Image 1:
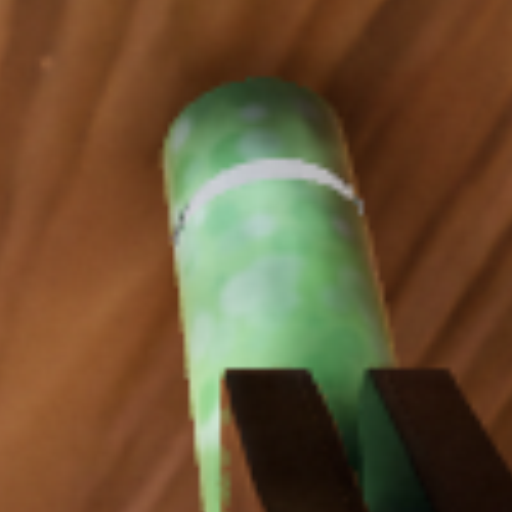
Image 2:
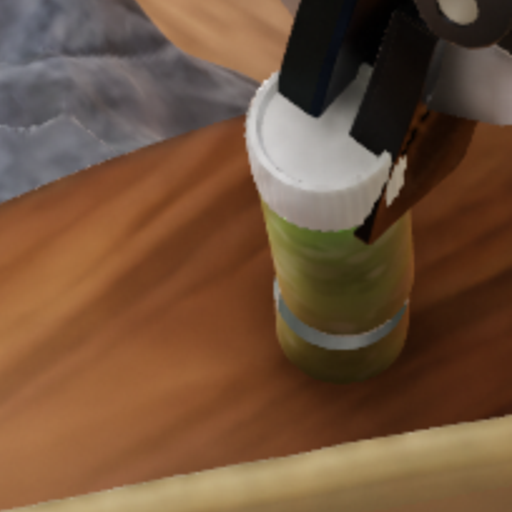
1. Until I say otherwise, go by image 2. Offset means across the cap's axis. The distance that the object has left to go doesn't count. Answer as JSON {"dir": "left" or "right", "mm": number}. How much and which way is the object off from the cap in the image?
{"dir": "right", "mm": 0.7}
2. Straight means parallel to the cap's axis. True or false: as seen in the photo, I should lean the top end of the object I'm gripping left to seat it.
False
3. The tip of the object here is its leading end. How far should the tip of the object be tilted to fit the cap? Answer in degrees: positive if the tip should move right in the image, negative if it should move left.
-2°
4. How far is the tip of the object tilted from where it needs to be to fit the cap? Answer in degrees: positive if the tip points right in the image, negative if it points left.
+2°
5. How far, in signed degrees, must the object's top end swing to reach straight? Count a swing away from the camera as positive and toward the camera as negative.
+3°
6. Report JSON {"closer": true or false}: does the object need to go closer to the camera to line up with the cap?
{"closer": true}
